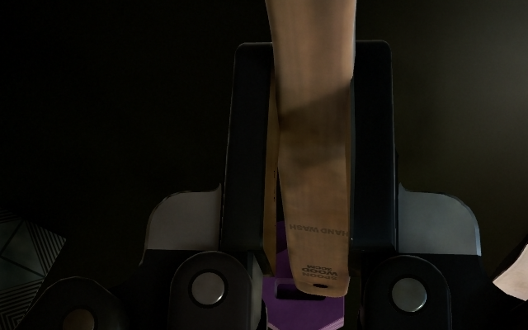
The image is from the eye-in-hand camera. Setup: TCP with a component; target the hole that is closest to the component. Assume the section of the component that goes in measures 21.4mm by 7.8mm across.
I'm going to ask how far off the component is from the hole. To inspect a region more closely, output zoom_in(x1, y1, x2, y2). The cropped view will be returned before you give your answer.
zoom_in(230, 140, 420, 330)
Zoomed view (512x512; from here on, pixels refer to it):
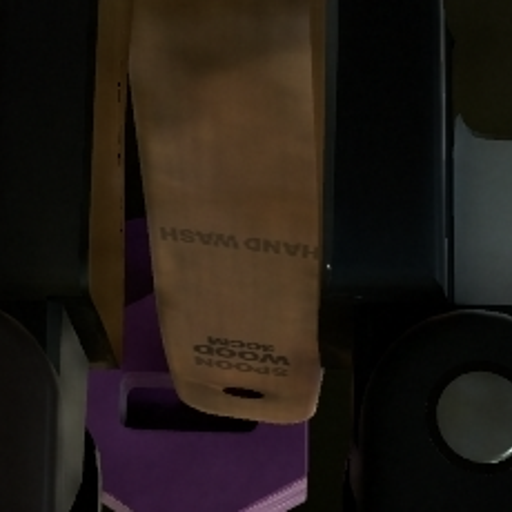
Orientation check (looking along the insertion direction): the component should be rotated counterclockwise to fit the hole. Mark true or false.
True
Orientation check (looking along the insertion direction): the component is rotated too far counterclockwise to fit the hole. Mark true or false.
False
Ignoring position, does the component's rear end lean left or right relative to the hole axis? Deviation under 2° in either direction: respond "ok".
ok
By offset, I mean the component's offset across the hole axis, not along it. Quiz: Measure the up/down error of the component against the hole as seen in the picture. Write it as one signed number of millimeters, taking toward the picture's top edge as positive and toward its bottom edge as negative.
-2.4 mm
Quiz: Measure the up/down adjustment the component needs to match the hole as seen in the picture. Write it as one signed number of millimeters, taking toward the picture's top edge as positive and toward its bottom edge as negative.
+2.4 mm
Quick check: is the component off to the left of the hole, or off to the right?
It's off to the right.
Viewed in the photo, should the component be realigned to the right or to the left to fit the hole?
Left
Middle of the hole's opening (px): (188, 402)
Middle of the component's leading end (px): (248, 397)
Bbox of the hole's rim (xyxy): [118, 371, 258, 432]
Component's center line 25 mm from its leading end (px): (246, 361)
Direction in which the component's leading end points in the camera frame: [0.10, 0.39, 0.91]
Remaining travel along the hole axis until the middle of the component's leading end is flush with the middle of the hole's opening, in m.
Can't tell exactly when looking along the axis: probably 0.0000 to 0.0280 m. A look from the side would help.
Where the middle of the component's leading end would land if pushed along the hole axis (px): (250, 415)
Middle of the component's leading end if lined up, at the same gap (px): (183, 383)
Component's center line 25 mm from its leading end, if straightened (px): (244, 362)
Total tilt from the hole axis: 1°
